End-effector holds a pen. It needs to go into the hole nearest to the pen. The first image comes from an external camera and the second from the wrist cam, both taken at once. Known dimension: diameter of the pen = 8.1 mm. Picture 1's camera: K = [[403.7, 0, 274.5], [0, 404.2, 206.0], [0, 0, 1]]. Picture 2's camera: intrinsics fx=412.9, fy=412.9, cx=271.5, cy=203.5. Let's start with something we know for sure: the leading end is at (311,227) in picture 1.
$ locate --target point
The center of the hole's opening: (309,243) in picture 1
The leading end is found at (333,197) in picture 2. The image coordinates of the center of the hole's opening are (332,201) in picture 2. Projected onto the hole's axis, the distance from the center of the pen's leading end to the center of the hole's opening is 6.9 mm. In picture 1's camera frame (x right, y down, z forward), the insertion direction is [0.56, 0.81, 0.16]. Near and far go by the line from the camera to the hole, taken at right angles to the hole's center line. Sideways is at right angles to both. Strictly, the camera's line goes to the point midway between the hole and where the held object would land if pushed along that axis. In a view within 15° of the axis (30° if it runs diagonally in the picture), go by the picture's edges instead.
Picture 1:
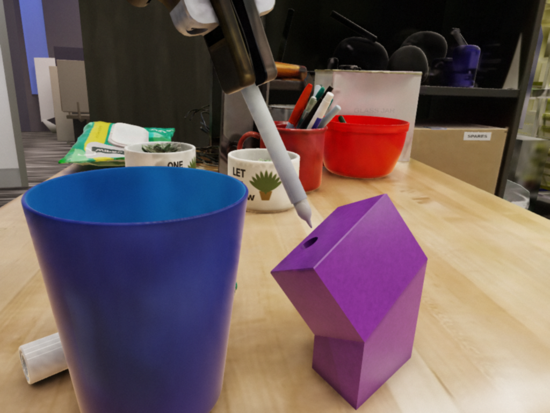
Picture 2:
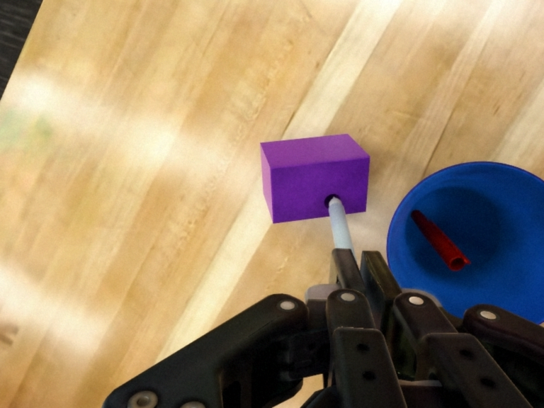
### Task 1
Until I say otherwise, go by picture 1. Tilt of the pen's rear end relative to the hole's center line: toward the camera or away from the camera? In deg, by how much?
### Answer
Away, 6°
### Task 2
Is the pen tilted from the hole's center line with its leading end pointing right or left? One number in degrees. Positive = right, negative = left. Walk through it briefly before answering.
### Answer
Leading end at (311,227)
50 mm back along its center line: (267,129)
If it were straight, that would be at (250,137)
The difference has a component of 19.2 px right
At about 2.21 px/mm, that's 19.2 / 2.21 = 8.7 mm
Its rear end leans asin(8.7 / 50) = 10° that way, so its leading end points left
Answer: -10
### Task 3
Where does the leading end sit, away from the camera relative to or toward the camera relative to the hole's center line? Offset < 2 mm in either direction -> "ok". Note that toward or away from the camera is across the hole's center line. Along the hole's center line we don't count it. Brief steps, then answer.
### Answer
Picture 1: leading end at (311,227), hole at (309,243)
Picture 2: leading end at (333,197), hole at (332,201)
Let g be the gap along the axis, d the offset away from picture 1's camera, and s the offset to the right in picture 1
s ≈ 5.0 mm
In picture 1 it looks 5.2 mm out along the axis: 0.96 g + 0.28 d = 5.2
In picture 2 it looks 1.9 mm across the axis (right is positive): -0.88 d - 0.47 s = 1.9
Solving: g = 6.8 mm, d = -4.8 mm
Answer: Toward
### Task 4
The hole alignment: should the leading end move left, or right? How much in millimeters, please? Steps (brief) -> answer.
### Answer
Leading end at (311,227), hole at (309,243)
Gap along the axis ≈ 6.9 mm
Pushed straight in, it lands at (319,239)
Its miss has a component of 10.6 px right
Scale that way ≈ 2.1 px/mm
Offset = 10.6 / 2.1 = 5.0 mm
Answer: Left, 5.0 mm
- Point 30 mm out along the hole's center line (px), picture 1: (274,192)
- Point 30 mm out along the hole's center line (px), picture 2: (349,229)
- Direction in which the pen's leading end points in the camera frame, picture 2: [0.03, -0.48, 0.88]
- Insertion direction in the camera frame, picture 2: [-0.17, -0.48, 0.86]
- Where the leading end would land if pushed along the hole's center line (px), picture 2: (330,191)
